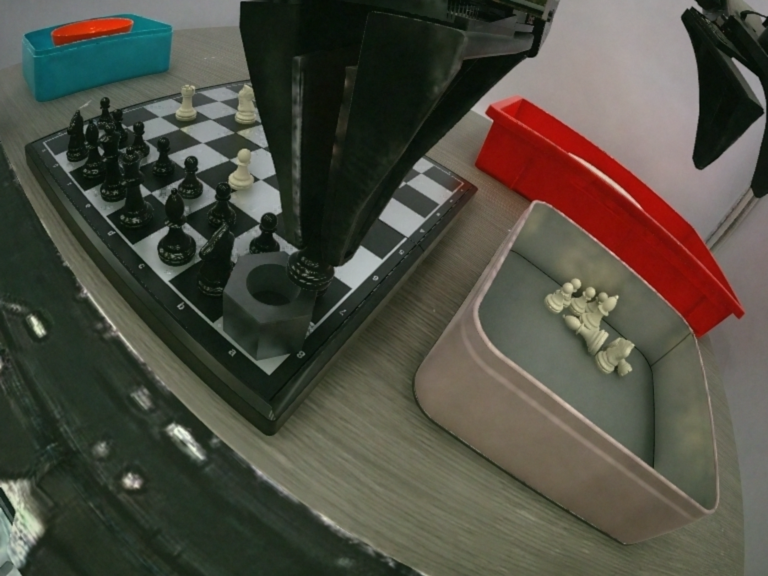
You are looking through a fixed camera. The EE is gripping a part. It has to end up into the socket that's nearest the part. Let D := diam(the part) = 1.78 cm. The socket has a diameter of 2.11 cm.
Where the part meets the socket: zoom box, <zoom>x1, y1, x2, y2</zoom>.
<zoom>180, 160, 400, 380</zoom>
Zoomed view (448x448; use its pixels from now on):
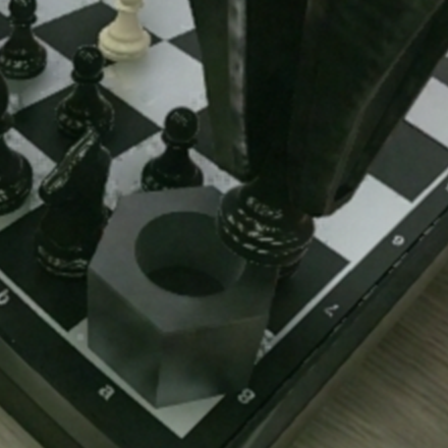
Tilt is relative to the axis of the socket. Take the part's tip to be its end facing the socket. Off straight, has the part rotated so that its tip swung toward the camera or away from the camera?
Toward the camera
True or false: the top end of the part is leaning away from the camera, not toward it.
True
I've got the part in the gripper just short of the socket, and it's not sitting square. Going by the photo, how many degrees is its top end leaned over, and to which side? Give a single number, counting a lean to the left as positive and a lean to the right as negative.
-5°
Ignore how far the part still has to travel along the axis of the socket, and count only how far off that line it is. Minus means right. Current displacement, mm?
-12 mm
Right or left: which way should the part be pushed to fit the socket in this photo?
It should be pushed to the left.
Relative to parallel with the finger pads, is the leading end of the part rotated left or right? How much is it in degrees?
left, 7°
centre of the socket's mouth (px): (190, 251)
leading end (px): (260, 235)
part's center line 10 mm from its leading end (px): (277, 191)
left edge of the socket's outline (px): (135, 238)
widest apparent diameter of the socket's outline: 112 px
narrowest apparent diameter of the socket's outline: 84 px
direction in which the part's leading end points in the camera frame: [-0.40, 0.75, 0.53]
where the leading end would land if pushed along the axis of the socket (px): (253, 261)
